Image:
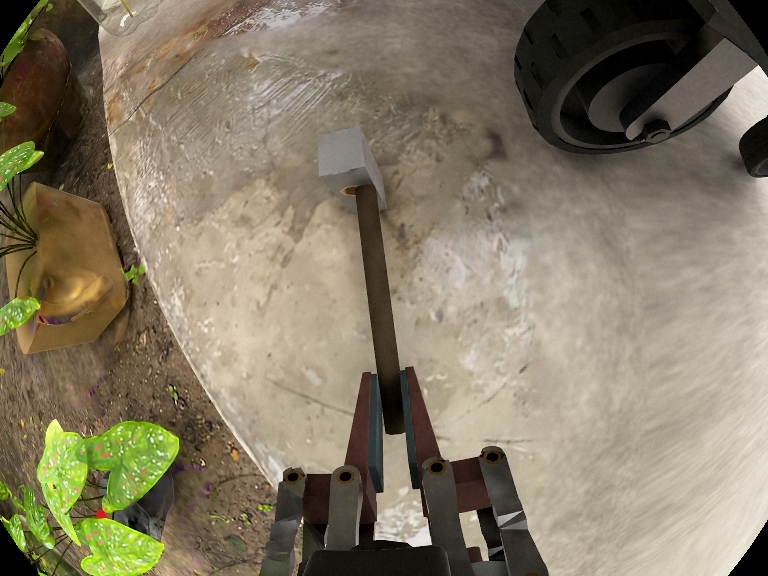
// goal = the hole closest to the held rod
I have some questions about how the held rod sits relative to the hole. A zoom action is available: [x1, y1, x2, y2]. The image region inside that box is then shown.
[310, 140, 420, 250]
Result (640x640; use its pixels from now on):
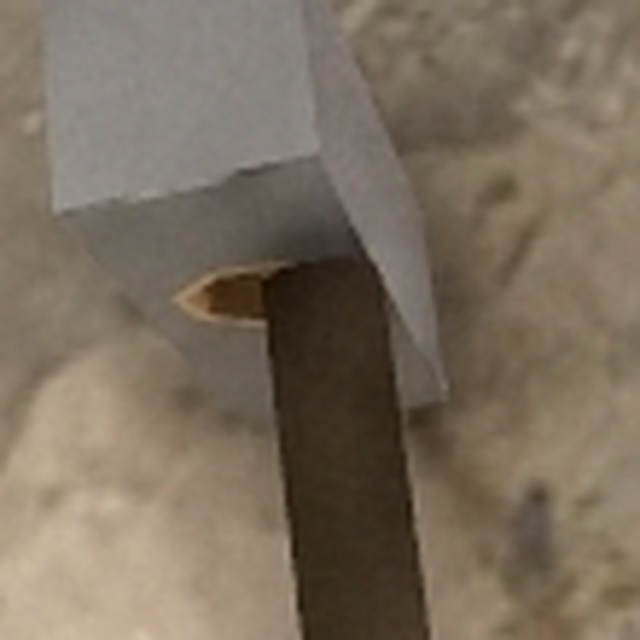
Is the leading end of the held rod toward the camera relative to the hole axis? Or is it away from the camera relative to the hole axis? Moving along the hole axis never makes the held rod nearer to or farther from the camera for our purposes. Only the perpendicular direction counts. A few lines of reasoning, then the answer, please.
Leading end at (321, 279), hole at (263, 295)
Gap along the axis ≈ 3.1 mm
Pushed straight in, it lands at (318, 250)
Its miss has a component of 38.0 px toward the camera
Scale that way ≈ 4.09 px/mm
Offset = 38.0 / 4.09 = 9.3 mm
=> Toward
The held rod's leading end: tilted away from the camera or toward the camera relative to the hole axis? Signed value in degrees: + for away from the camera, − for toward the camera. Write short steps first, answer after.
Leading end at (321, 279)
30 mm back along its center line: (359, 578)
If it were straight, that would be at (358, 578)
The difference has a component of 0.2 px toward the camera
At about 2.69 px/mm, that's 0.2 / 2.69 = 0.1 mm
Its tail end leans asin(0.1 / 30) = 0° that way
=> 0
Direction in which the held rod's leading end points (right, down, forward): [-0.13, -0.99, 0.09]
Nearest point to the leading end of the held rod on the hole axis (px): (266, 323)
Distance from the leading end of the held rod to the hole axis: 11.0 mm
